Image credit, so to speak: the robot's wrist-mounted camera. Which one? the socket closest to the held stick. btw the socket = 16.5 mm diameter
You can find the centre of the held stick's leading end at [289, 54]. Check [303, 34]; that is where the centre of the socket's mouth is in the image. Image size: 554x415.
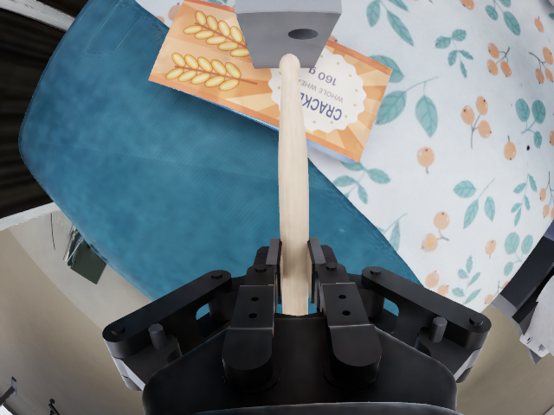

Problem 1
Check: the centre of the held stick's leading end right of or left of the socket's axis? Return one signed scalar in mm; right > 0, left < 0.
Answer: -7.9
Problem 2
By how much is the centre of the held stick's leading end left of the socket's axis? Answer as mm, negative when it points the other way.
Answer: 7.9
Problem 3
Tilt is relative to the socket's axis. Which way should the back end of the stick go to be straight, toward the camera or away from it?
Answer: Away from the camera, by 2°.
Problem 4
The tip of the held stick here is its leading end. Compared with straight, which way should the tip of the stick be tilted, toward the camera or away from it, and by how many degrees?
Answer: Toward the camera, 2°
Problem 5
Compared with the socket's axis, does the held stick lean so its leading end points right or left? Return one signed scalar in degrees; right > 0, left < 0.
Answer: -1
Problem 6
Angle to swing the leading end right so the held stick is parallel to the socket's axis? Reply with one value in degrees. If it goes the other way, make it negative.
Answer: 1
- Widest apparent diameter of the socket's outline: 30 px
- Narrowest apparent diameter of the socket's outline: 11 px
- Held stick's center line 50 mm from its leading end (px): [292, 144]
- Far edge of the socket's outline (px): [302, 39]
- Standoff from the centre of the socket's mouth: 12.1 mm
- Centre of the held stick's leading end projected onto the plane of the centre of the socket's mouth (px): [288, 34]
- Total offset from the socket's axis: 7.9 mm
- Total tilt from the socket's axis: 2°
